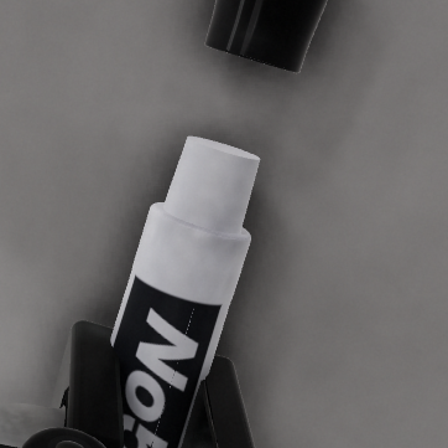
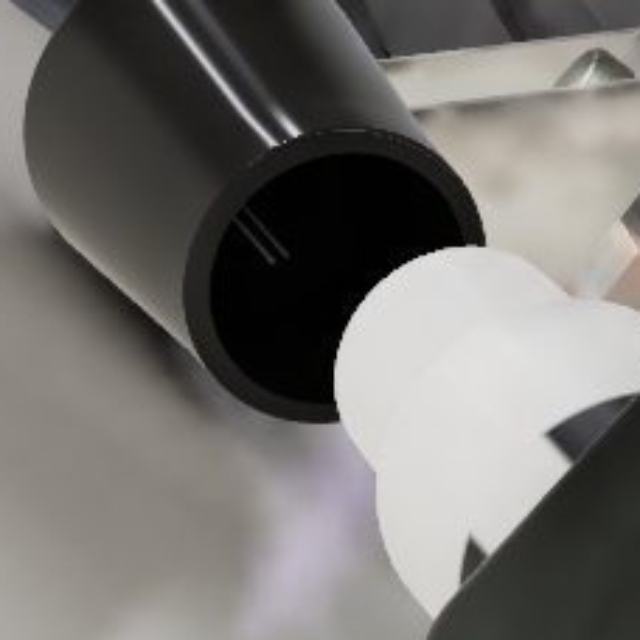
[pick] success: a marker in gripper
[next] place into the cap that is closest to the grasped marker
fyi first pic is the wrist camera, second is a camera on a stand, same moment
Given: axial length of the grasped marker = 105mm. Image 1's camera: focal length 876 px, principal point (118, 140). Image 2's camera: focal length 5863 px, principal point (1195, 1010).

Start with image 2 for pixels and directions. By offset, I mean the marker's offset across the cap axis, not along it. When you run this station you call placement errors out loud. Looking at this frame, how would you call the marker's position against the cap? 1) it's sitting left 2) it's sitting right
2
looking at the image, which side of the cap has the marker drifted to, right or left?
right
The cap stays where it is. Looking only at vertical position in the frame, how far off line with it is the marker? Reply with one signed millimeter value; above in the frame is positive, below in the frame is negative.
+1.3 mm
